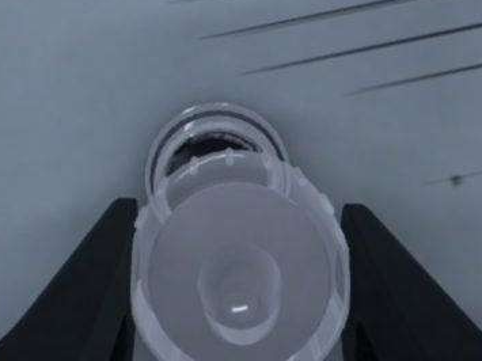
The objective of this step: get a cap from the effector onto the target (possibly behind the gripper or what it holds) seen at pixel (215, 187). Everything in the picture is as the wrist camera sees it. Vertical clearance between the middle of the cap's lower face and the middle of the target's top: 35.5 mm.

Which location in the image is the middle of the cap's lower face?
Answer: [237, 253]
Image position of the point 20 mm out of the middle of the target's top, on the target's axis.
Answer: [218, 226]
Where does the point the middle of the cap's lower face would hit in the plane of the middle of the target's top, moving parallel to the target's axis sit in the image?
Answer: [227, 178]
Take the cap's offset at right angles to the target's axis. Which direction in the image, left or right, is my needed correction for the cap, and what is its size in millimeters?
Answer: Left, 2.5 mm
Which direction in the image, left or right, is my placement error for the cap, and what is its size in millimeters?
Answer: Right, 2.5 mm
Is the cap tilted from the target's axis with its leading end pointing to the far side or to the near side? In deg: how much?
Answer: 6° to the far side
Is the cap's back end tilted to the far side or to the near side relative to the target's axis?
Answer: Near side
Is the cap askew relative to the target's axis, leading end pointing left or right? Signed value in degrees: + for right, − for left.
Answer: 1
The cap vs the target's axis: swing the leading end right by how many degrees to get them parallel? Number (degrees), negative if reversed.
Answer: -1
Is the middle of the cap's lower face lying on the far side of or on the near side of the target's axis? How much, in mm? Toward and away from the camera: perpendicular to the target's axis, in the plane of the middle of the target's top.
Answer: 1.5 mm to the near side
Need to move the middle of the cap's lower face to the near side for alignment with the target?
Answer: No
